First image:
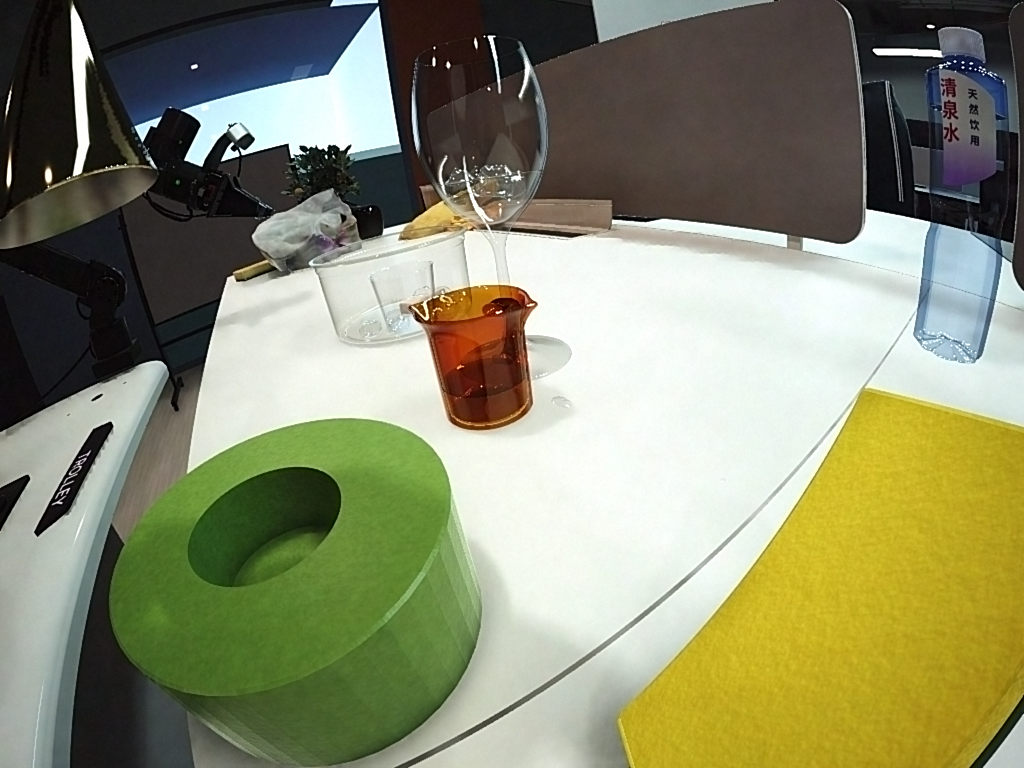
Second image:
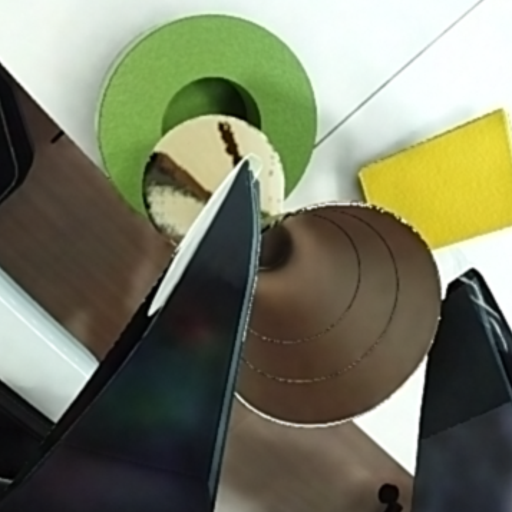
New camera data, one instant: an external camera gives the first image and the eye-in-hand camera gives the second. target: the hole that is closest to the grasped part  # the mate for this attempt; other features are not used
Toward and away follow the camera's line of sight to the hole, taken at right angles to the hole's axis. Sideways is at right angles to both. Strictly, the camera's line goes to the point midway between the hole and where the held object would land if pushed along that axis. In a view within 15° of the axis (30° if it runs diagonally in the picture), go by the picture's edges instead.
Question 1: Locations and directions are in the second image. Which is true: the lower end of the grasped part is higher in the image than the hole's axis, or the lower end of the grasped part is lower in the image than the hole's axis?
Lower
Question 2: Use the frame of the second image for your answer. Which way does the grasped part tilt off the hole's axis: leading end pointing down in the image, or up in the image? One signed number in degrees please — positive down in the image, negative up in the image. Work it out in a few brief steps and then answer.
Leading end at (214, 187)
50 mm back along its center line: (243, 220)
If it were straight, that would be at (253, 227)
The difference has a component of 8.5 px up in the image
At about 3.3 px/mm, that's 8.5 / 3.3 = 2.6 mm
Its back end leans asin(2.6 / 50) = 3° that way, so its leading end points down in the image
Answer: 3
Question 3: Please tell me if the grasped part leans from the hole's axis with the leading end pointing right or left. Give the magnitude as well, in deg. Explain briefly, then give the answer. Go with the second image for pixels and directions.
Leading end at (214, 187)
50 mm back along its center line: (243, 220)
If it were straight, that would be at (253, 227)
The difference has a component of 9.7 px left
At about 3.36 px/mm, that's 9.7 / 3.36 = 2.9 mm
Its back end leans asin(2.9 / 50) = 3° that way, so its leading end points right
Answer: Right, 3 degrees
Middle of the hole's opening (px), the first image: (260, 519)
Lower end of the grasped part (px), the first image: (72, 208)
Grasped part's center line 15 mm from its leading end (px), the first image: (63, 157)
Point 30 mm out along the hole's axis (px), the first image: (217, 436)
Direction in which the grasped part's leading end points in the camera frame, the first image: [0.19, 0.90, 0.40]
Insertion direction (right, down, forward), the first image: [0.14, 0.88, 0.45]
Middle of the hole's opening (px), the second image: (212, 127)
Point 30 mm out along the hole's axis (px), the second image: (226, 136)
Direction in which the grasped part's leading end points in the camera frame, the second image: [-0.31, -0.27, 0.91]
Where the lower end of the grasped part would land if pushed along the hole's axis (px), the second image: (170, 140)
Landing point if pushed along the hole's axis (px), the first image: (203, 525)
